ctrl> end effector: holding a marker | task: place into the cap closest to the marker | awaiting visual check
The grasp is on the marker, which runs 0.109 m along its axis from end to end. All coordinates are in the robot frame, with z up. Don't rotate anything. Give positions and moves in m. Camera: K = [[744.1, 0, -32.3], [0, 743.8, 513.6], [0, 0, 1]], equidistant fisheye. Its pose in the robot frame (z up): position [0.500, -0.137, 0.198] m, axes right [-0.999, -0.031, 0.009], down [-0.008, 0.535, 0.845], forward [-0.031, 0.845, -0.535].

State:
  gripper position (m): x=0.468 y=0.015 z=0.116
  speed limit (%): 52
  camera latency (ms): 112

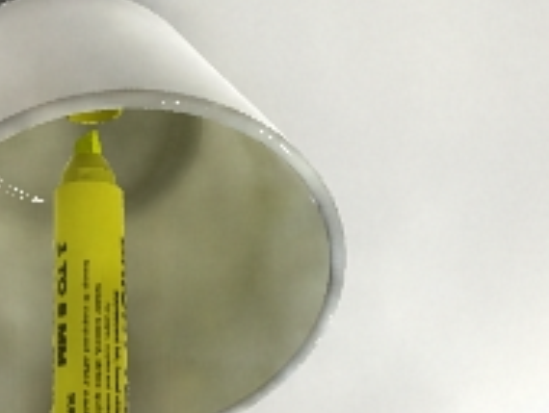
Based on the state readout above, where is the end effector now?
x=0.468 y=0.015 z=0.116
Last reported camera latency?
112 ms
